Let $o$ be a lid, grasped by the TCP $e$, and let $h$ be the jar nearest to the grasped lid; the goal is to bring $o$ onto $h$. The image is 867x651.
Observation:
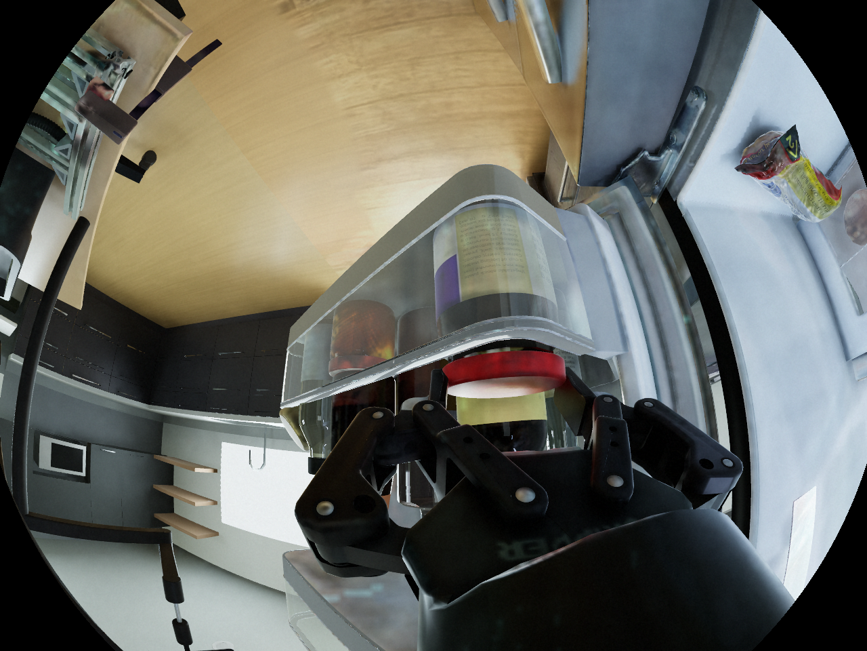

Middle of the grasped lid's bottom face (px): x=503, y=368
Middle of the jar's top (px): x=502, y=364
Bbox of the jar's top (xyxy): [448, 347, 554, 376]
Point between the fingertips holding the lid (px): x=499, y=382
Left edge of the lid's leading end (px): x=442, y=372
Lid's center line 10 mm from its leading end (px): x=504, y=387
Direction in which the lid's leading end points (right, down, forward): [-0.01, -0.93, 0.37]
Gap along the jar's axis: 3.1 mm
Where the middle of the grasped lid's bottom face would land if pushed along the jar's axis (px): x=502, y=362
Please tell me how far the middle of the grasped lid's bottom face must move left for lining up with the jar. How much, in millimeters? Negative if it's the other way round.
+0.3
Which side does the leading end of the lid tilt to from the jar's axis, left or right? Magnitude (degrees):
1° right
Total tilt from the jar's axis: 1°
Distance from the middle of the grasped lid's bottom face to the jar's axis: 3.5 mm
